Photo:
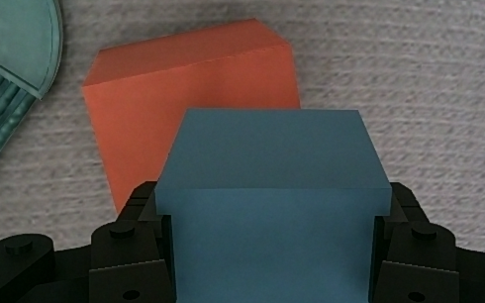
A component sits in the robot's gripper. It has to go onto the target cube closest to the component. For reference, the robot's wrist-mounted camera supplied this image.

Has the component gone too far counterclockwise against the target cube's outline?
No

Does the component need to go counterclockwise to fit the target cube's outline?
Yes

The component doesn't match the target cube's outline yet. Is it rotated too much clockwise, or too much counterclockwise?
It's rotated too much clockwise.

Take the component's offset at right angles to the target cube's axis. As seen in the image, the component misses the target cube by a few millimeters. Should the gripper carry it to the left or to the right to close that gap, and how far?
To the left, 15.9 mm

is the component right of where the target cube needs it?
yes

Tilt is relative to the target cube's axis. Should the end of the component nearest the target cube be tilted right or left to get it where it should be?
left
